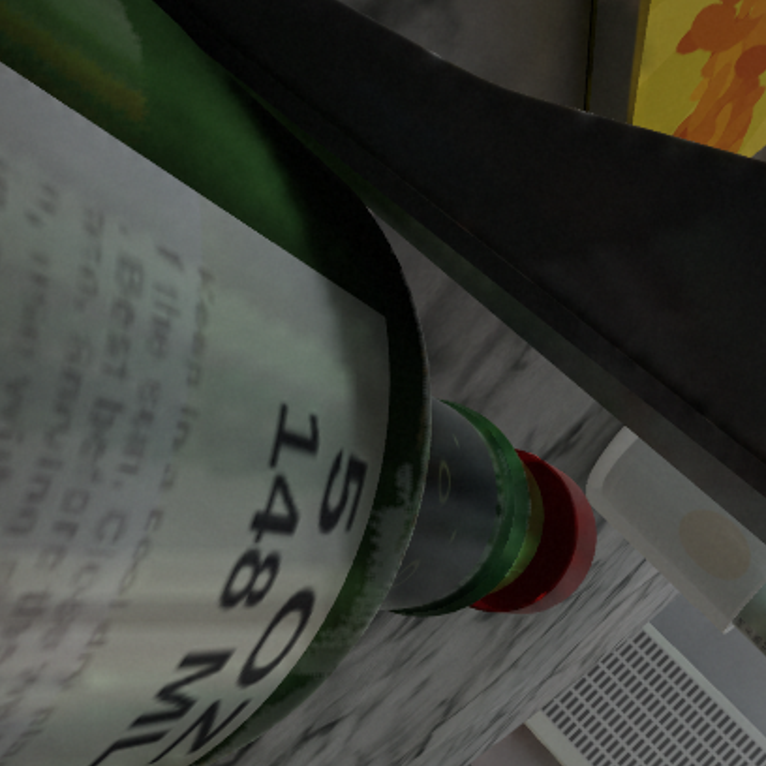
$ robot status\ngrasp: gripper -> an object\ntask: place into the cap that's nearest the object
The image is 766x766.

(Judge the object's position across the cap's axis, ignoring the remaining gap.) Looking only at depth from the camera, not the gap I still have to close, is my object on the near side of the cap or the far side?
It's on the far side.
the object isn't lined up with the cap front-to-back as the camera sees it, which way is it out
back, away from the camera
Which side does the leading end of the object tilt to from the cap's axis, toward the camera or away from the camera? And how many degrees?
0.8° away
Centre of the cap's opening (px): (496, 528)
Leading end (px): (466, 516)
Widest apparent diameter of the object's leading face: 160 px
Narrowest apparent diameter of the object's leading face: 150 px
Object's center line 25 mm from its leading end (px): (401, 501)
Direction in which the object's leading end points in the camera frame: [0.32, 0.17, 0.93]
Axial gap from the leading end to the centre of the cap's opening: 3.0 mm
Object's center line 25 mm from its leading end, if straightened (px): (400, 495)
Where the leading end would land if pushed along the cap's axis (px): (472, 519)
